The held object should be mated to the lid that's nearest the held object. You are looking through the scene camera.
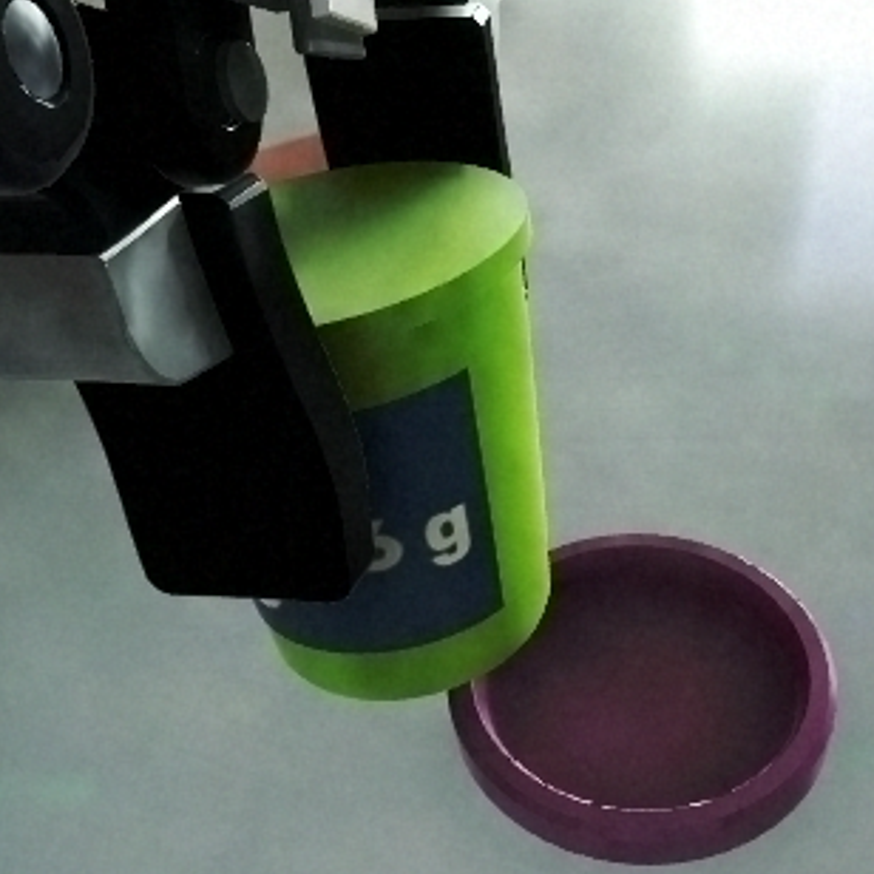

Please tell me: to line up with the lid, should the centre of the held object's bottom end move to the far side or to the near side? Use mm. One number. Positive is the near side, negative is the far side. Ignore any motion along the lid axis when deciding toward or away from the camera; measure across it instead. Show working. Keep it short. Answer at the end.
Leading end at (413, 607), lid at (638, 665)
Gap along the axis ≈ 4.9 mm
Pushed straight in, it lands at (418, 633)
Its miss has a component of 53.9 px to the far side
Scale that way ≈ 5.74 px/mm
Offset = 53.9 / 5.74 = 9.4 mm
=> 9.4

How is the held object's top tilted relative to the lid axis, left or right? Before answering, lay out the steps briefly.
Leading end at (413, 607)
30 mm back along its center line: (355, 390)
If it were straight, that would be at (373, 410)
The difference has a component of 19.2 px left
At about 9.13 px/mm, that's 19.2 / 9.13 = 2.1 mm
Its top leans asin(2.1 / 30) = 4° that way, so its leading end points right
=> Left

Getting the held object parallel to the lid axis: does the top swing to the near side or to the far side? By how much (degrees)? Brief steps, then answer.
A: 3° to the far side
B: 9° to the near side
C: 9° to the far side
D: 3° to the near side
Leading end at (413, 607)
30 mm back along its center line: (355, 390)
If it were straight, that would be at (373, 410)
The difference has a component of 25.7 px to the far side
At about 5.37 px/mm, that's 25.7 / 5.37 = 4.8 mm
Its top leans asin(4.8 / 30) = 9° that way, so its leading end points to the near side
=> B
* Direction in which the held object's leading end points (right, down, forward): [0.16, 0.76, 0.64]
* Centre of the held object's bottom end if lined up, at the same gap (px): (638, 638)
